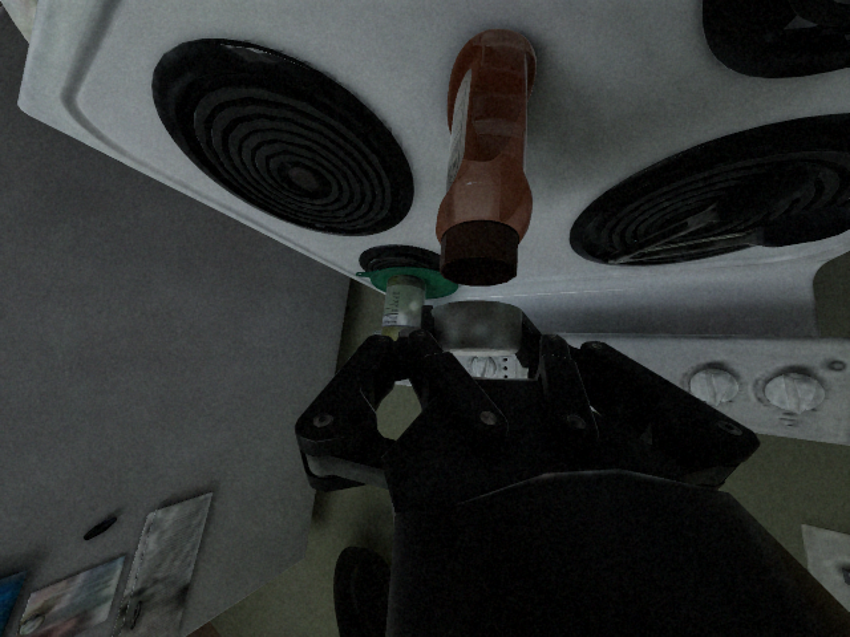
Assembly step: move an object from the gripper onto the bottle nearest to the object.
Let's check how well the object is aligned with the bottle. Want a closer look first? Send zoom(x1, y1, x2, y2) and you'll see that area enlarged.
zoom(410, 240, 560, 390)
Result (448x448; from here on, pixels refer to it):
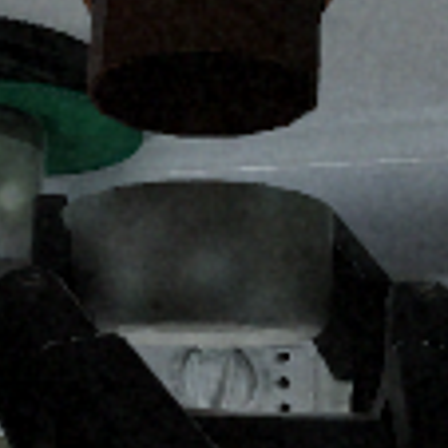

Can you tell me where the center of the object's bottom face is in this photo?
(192, 218)

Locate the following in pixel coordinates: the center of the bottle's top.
(199, 100)

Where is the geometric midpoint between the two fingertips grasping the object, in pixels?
(174, 230)

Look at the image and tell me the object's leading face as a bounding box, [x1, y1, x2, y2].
[60, 178, 333, 247]

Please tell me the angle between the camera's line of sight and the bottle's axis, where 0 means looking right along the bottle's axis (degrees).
67

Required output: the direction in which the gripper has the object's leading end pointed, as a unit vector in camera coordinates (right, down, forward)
[0.05, -0.97, 0.23]

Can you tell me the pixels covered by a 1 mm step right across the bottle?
4.9

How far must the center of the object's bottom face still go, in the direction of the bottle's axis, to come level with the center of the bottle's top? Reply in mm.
24.8 mm

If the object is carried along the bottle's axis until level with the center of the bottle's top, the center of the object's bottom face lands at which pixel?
(199, 105)

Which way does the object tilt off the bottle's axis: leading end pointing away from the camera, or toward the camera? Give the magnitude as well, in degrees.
1 degree away

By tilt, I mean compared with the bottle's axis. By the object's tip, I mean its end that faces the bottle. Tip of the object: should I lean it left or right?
Right.

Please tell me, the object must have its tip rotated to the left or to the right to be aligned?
To the right.

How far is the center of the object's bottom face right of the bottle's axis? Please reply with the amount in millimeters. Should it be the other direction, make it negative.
0.0
